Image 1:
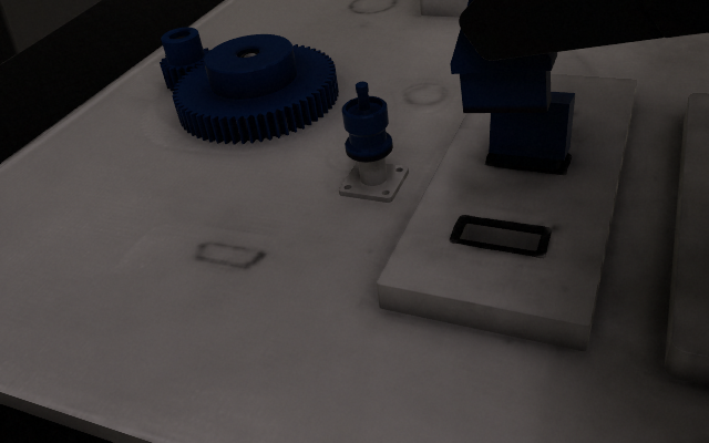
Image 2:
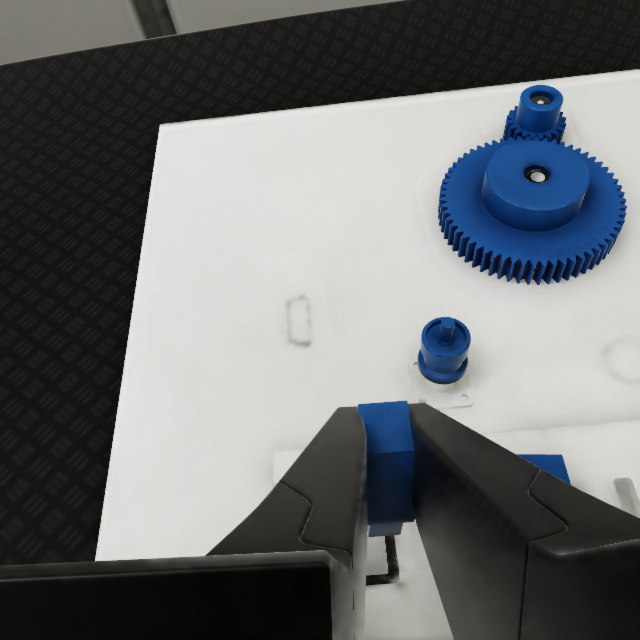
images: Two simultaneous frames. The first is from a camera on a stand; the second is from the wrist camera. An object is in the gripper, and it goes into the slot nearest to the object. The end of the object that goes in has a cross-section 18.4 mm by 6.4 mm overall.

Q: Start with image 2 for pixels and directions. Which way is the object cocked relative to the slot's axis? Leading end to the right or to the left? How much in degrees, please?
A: 4° left
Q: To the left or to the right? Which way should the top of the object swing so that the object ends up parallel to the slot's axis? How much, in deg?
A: 4° left
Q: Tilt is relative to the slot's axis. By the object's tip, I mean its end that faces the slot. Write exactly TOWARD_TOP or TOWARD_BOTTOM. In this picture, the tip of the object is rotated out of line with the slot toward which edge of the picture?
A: TOWARD_BOTTOM
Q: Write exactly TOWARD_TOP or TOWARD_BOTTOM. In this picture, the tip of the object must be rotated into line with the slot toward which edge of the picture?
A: TOWARD_TOP
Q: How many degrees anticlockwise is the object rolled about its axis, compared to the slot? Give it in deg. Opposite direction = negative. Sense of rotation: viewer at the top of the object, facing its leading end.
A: 2
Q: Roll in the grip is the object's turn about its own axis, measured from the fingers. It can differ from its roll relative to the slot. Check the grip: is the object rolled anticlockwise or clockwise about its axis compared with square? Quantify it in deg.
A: 2° anticlockwise
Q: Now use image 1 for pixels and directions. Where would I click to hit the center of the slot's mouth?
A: [500, 235]
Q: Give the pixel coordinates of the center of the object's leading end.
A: [506, 106]
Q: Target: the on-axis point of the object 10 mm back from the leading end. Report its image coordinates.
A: [504, 64]
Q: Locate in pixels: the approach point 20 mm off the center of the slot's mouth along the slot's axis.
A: [501, 169]
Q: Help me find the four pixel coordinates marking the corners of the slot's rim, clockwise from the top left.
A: [466, 220], [542, 232], [536, 251], [458, 238]
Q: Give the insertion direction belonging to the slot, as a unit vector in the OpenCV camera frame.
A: [0.12, 0.78, 0.61]
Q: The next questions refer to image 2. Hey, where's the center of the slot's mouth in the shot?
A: [369, 534]
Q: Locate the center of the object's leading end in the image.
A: [378, 491]
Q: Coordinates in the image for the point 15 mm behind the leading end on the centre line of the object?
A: [382, 457]
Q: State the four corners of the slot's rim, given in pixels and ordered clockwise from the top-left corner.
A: [351, 497], [380, 495], [389, 573], [358, 576]
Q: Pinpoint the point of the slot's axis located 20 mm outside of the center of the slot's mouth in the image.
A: [367, 511]
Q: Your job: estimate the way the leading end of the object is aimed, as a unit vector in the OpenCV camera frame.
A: [0.02, 0.64, 0.77]
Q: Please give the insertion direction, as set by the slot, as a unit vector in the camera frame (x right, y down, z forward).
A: [0.10, 0.55, 0.83]
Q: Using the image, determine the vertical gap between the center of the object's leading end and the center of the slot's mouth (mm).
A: 35.2
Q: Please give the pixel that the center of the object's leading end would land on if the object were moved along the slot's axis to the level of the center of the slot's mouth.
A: [380, 534]
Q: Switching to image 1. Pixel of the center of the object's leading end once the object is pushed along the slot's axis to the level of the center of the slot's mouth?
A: [504, 229]
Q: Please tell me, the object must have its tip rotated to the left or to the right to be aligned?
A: To the left.
